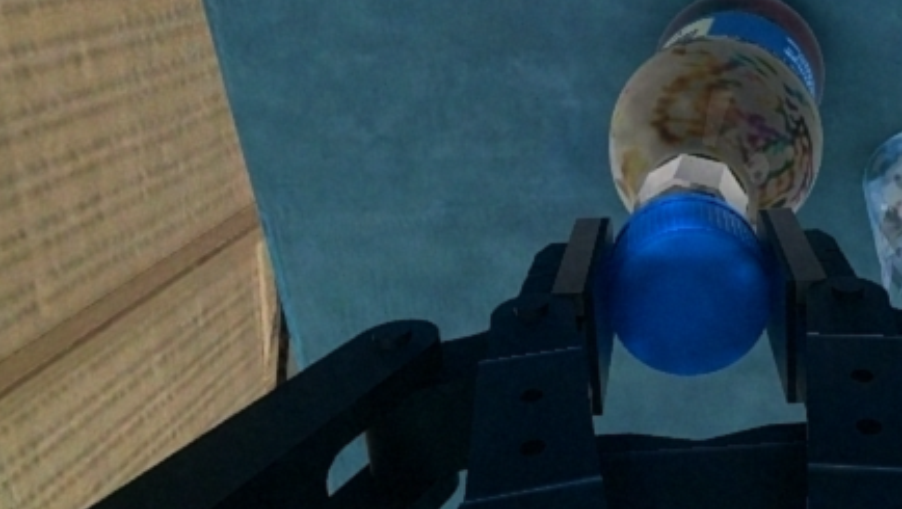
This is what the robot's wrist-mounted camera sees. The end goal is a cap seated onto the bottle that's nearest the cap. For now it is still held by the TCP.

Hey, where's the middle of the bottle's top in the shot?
(684, 232)
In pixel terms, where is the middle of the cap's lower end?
(686, 265)
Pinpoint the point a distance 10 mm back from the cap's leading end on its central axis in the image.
(688, 286)
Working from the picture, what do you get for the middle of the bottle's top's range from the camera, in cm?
16.5 cm
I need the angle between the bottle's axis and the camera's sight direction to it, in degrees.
27
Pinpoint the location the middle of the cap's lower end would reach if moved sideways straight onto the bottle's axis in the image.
(676, 256)
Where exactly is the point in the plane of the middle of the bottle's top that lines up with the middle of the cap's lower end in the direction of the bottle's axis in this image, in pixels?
(694, 240)
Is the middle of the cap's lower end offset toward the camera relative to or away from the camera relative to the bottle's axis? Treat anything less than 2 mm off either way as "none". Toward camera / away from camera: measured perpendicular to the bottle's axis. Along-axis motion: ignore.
none
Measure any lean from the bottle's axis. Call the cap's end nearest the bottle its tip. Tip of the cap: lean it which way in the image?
Right
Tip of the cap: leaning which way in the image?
Left
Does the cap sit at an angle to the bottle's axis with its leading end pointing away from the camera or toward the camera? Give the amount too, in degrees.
8 degrees away
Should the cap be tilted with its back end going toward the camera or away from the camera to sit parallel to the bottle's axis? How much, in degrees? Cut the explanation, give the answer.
8 degrees away
